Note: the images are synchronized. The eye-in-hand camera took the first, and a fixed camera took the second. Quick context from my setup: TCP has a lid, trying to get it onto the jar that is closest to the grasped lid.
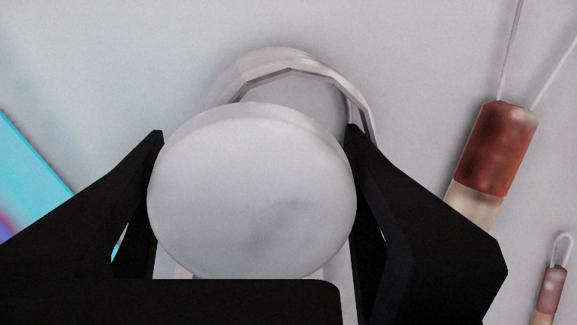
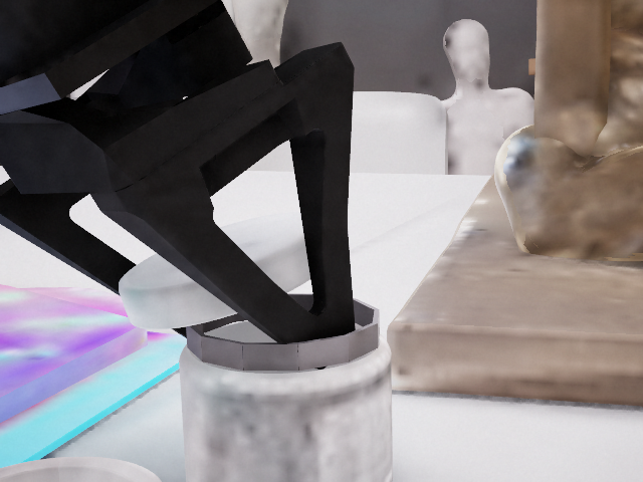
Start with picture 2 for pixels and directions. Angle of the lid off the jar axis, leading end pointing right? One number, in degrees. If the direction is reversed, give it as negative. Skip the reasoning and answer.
15
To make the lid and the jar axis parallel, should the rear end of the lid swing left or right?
right
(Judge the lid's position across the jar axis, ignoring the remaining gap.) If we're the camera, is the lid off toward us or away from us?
away from us
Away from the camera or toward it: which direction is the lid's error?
Away from the camera.
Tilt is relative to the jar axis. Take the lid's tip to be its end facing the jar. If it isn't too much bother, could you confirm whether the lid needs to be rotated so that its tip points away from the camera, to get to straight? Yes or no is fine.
No
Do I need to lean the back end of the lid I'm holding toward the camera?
No.
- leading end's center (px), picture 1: (253, 192)
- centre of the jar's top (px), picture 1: (294, 157)
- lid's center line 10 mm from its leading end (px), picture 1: (252, 212)
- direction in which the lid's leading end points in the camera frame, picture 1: [-0.03, -0.53, 0.85]
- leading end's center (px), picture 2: (231, 283)
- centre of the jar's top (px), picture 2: (284, 316)
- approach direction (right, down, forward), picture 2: [0.03, 0.98, 0.19]
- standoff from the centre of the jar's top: 8.5 mm
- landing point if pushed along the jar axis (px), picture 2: (233, 311)
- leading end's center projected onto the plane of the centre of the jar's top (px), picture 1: (251, 183)
